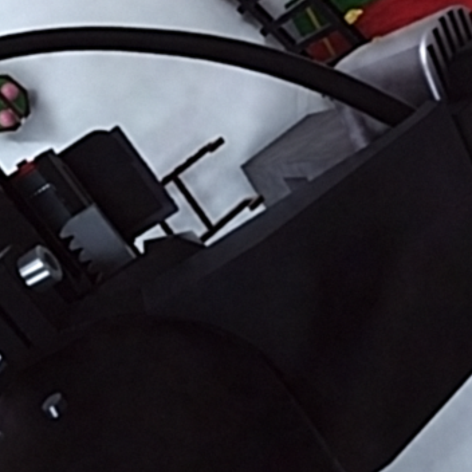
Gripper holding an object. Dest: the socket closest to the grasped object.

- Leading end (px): (235, 171)
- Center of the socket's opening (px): (312, 209)
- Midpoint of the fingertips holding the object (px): (121, 260)
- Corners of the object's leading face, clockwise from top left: (207, 143), (222, 136), (265, 199), (248, 202)
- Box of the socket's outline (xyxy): [282, 176, 344, 242]
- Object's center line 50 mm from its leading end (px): (152, 239)
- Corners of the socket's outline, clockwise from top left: (282, 177), (306, 176), (344, 242), (318, 238)
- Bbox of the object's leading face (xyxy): [207, 136, 265, 202]
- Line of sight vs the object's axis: 62.7°
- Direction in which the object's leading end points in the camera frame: [0.75, -0.61, 0.26]
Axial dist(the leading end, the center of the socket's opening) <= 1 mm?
No
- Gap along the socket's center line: 20 mm
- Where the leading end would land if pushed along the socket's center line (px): (267, 146)
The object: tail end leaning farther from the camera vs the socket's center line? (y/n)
No
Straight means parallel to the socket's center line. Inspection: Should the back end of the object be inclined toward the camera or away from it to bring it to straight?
The back end should be inclined 4.2° away from the camera.
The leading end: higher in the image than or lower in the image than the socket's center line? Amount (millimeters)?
Higher, 35 mm
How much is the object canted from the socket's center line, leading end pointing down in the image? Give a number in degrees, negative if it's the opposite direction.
-2.2
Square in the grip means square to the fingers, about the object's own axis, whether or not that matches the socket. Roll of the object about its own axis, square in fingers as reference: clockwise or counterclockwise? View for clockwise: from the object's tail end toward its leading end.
Counterclockwise
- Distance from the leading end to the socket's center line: 36 mm
